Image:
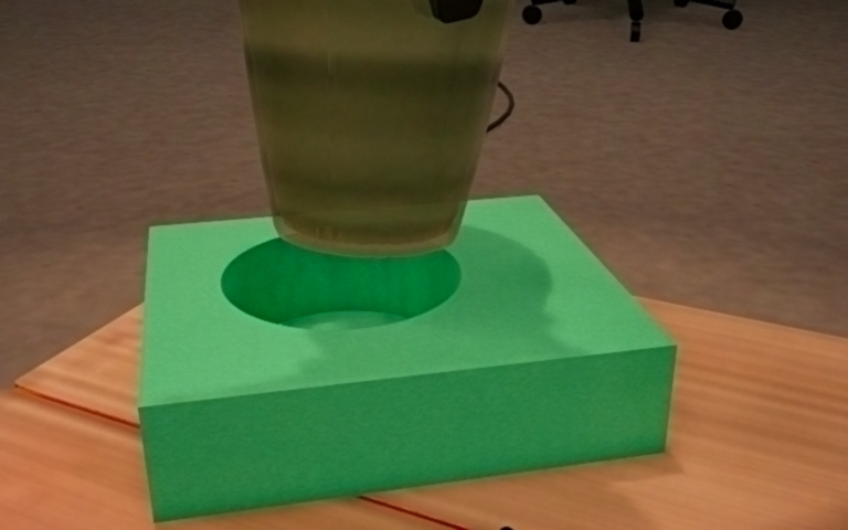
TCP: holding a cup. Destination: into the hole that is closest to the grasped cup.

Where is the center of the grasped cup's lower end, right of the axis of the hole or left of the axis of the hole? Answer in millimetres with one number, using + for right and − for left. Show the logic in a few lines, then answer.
Lower end at [366, 236], hole at [342, 273]
Gap along the axis ≈ 8.1 mm
Pushed straight in, it lands at [366, 261]
Its miss has a component of 25.1 px right
Scale that way ≈ 3.38 px/mm
Offset = 25.1 / 3.38 = 7.4 mm
Answer: +7.4
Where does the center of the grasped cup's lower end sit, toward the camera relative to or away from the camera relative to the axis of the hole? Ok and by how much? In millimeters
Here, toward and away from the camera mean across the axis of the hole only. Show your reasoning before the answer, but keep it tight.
Lower end at [366, 236], hole at [342, 273]
Gap along the axis ≈ 8.1 mm
Pushed straight in, it lands at [366, 261]
Its miss has a component of 11.5 px away from the camera
Scale that way ≈ 1.4 px/mm
Offset = 11.5 / 1.4 = 8.2 mm
Answer: away, 8.2 mm
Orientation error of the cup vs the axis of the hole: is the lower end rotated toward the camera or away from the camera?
toward
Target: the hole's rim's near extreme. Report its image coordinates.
[342, 329]
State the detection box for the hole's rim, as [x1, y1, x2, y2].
[220, 227, 461, 330]
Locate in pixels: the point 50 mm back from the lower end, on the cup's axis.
[373, 65]
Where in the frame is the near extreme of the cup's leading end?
[369, 259]
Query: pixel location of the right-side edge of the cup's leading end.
[454, 239]
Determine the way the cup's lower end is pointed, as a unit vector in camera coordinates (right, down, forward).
[-0.06, 0.96, 0.27]
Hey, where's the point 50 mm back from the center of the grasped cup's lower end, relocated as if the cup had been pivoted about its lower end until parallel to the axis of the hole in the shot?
[361, 69]
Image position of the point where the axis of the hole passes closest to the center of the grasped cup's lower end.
[341, 247]
